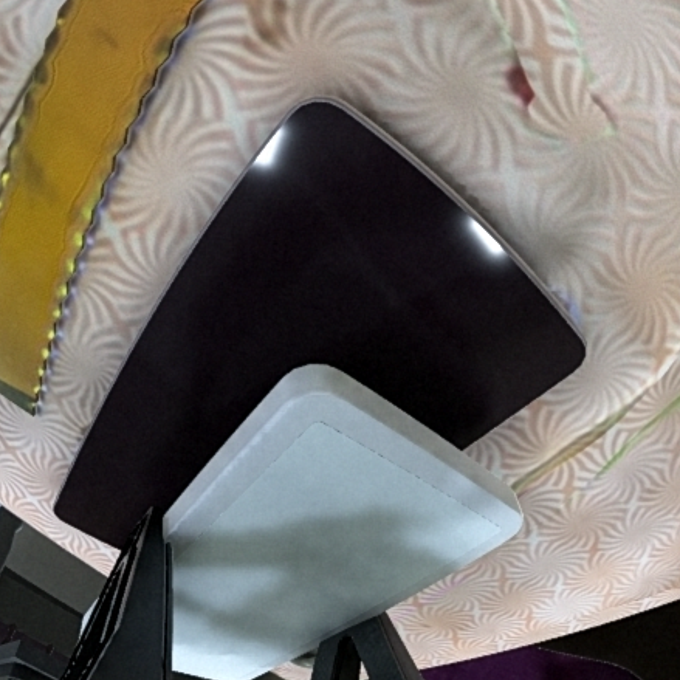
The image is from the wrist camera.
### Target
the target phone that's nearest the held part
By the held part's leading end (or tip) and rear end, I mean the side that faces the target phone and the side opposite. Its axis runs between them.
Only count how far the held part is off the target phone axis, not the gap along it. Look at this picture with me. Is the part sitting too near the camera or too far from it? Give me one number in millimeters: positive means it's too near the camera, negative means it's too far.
-19 mm

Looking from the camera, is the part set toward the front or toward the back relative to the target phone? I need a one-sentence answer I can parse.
It is set toward the back.

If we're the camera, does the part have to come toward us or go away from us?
toward us

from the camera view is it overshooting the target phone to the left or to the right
to the right

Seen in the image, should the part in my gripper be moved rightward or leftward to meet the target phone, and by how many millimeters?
Leftward, 8 mm

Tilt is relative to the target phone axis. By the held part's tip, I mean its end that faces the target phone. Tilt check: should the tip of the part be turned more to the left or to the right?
right
